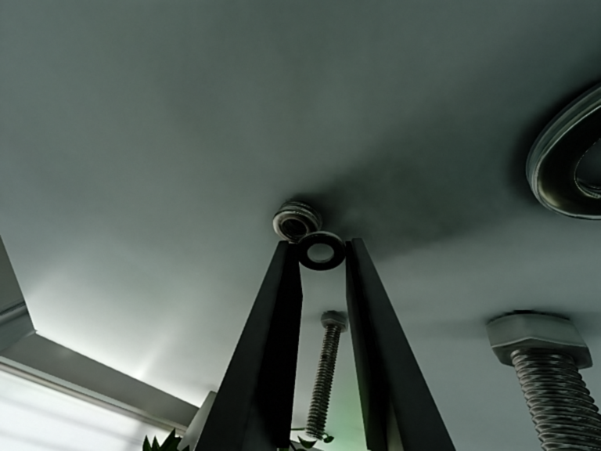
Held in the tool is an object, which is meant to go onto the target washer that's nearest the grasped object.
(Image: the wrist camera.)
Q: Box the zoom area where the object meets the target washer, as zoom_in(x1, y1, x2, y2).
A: zoom_in(230, 140, 420, 330)
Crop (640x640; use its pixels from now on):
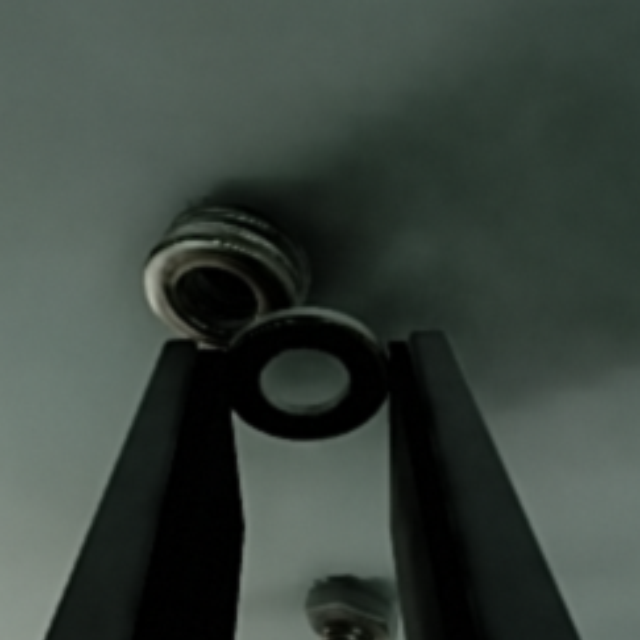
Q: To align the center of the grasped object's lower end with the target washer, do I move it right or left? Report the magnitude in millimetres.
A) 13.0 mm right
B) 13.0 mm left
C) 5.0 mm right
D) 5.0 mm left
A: B
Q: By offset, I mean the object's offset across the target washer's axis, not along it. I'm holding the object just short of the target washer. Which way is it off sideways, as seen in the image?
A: Right.
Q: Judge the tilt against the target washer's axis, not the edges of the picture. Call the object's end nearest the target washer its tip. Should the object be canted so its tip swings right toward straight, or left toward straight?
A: Right
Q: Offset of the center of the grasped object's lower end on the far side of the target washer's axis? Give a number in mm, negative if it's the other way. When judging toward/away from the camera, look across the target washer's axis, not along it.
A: 0.6
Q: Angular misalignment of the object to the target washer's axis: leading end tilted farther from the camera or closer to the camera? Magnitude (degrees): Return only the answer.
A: farther, 10°
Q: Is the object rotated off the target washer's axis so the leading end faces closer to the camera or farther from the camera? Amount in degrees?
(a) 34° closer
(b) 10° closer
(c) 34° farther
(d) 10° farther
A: d
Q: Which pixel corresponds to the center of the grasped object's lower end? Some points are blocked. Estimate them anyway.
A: [304, 372]
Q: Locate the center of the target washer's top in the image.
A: [216, 300]
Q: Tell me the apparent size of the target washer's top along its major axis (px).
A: 160 px
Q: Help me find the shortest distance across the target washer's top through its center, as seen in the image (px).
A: 108 px
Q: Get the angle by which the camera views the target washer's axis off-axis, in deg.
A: 47°
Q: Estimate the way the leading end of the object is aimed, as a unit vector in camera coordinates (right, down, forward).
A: [0.06, -0.59, 0.81]
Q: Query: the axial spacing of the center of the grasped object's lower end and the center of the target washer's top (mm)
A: 5.4 mm
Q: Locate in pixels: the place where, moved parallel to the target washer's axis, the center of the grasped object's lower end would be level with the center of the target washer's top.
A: [314, 340]
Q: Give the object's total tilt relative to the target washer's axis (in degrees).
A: 15°
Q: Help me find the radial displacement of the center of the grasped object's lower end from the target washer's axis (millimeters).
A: 13.0 mm
